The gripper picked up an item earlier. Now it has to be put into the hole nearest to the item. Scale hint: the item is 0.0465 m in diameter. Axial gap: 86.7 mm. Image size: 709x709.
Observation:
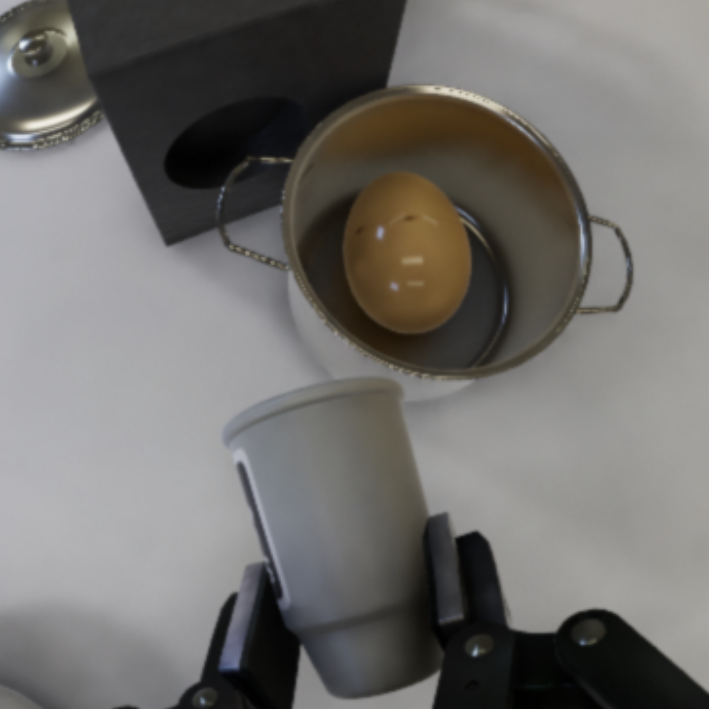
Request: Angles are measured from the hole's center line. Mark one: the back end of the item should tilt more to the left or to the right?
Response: right
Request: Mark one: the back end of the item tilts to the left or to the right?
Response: left
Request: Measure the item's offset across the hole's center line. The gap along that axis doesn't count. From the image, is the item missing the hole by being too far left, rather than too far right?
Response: Yes
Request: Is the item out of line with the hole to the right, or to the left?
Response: left
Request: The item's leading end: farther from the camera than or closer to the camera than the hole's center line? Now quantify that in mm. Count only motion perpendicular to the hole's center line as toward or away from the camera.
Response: closer, 20 mm
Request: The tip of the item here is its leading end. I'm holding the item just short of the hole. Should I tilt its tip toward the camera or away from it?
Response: Toward the camera.
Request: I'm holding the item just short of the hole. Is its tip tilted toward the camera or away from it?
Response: Away from the camera.
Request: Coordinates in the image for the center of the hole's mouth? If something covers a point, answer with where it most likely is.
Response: (237,146)
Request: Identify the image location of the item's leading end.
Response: (311,408)
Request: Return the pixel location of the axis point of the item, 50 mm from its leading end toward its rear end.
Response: (366,604)
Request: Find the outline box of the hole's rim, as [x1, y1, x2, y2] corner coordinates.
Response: [164, 96, 307, 188]
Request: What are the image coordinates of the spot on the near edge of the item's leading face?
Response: (299,383)
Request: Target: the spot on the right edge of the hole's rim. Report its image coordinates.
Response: (307,117)
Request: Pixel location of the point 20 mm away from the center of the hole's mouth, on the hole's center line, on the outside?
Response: (259,198)
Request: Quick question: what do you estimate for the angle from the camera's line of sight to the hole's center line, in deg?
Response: 60.1°
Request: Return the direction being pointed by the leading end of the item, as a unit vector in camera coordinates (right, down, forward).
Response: [-0.26, -0.86, 0.45]
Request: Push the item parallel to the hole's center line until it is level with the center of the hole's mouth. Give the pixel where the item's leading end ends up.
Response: (195,127)
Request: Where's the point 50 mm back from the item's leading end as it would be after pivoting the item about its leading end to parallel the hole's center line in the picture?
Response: (390,590)
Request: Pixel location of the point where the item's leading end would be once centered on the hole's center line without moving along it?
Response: (347,400)
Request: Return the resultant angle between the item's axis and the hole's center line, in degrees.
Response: 11.9°
